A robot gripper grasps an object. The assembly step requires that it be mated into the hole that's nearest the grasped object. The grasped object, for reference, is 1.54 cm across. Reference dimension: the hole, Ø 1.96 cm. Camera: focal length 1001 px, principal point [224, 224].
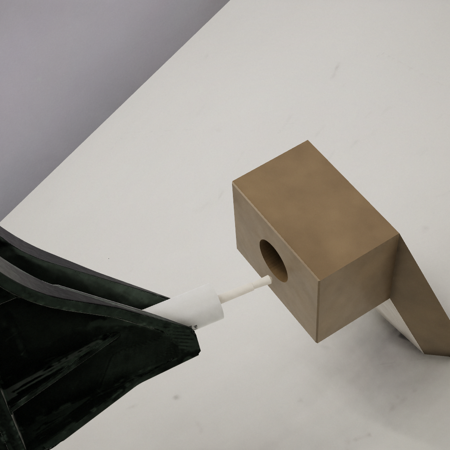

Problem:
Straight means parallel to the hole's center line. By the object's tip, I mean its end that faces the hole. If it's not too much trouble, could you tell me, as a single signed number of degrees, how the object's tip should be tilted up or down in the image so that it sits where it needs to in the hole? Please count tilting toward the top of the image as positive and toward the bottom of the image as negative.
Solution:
+8.1°

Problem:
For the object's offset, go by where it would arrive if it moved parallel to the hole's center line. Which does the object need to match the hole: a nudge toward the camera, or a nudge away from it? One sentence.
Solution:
It needs a nudge toward the camera.

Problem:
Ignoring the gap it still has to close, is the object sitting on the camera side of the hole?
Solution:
No
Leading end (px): [271, 278]
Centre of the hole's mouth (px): [273, 260]
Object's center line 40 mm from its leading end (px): [181, 315]
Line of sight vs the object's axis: 76.1°
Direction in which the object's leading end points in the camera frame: [0.91, -0.35, 0.22]
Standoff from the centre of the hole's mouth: 2.2 mm
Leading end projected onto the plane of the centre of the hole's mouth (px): [276, 275]
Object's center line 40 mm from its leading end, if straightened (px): [188, 327]
